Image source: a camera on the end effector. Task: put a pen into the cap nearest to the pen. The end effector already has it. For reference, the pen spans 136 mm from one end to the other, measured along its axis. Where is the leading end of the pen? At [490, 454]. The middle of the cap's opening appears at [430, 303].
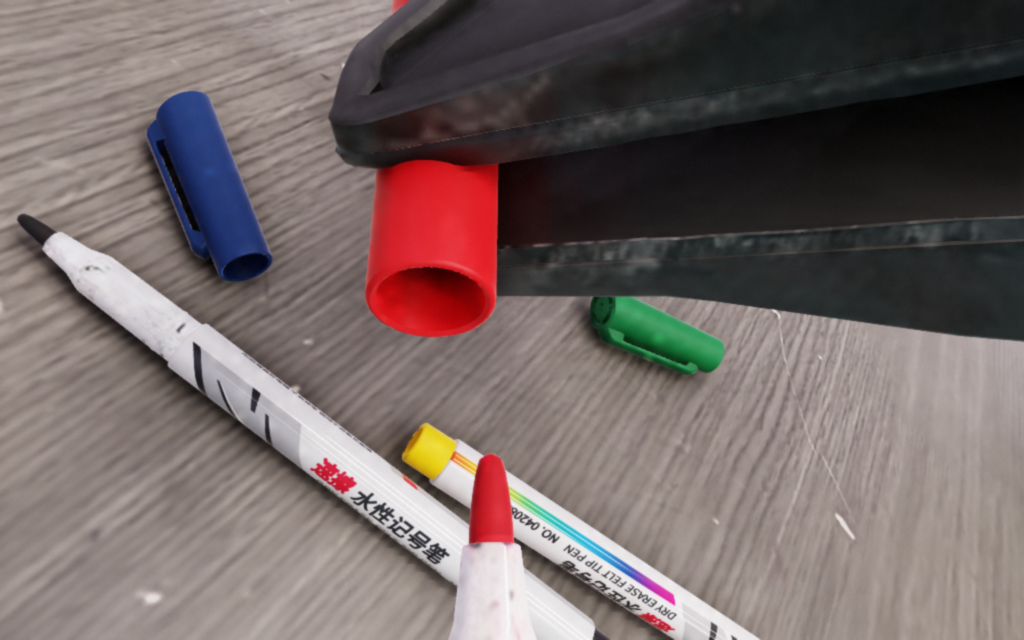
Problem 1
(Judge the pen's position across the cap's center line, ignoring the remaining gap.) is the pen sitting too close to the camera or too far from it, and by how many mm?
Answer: too far from the camera, 5.1 mm
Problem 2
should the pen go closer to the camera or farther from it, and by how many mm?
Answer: closer to the camera, 5.1 mm
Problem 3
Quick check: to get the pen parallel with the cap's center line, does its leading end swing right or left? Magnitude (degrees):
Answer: right, 1.0 deg
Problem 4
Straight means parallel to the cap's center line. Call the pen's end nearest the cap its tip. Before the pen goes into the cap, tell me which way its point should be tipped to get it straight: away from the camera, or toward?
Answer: Away
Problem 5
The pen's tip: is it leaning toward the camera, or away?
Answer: toward
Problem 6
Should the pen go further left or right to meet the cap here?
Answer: left
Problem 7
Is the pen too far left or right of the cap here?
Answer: right
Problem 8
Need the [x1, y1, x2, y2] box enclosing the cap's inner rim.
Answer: [374, 269, 485, 333]
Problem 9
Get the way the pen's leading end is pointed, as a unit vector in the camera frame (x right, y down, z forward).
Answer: [-0.02, -0.92, 0.40]
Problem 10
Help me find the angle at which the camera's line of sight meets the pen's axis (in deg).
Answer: 76.9 deg
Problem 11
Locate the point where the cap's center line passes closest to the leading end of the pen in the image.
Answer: [423, 425]
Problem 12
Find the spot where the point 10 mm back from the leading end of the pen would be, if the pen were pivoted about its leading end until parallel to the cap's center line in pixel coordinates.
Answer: [490, 582]
